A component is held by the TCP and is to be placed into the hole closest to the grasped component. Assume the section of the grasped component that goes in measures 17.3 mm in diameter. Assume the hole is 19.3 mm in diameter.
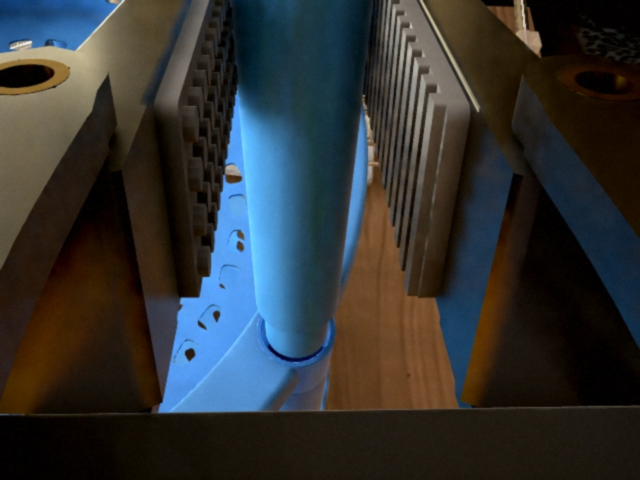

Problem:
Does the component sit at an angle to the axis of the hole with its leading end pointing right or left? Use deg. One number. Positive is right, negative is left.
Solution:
1

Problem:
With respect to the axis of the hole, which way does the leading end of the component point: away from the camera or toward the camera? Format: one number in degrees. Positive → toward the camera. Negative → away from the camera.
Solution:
7

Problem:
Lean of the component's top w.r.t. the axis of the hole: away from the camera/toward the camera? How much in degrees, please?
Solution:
away, 7°

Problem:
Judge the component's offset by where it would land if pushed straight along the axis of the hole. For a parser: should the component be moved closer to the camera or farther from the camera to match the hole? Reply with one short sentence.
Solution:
It should be moved farther from the camera.

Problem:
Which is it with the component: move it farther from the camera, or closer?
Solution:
Move it farther from the camera, 2 mm.
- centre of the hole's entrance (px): [296, 328]
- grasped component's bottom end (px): [296, 330]
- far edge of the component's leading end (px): [297, 304]
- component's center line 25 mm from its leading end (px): [297, 283]
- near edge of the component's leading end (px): [295, 359]
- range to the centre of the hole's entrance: 19.0 cm
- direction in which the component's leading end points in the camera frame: [-0.04, 0.58, 0.81]
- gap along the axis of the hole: 3 mm
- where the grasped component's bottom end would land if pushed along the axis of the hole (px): [296, 334]
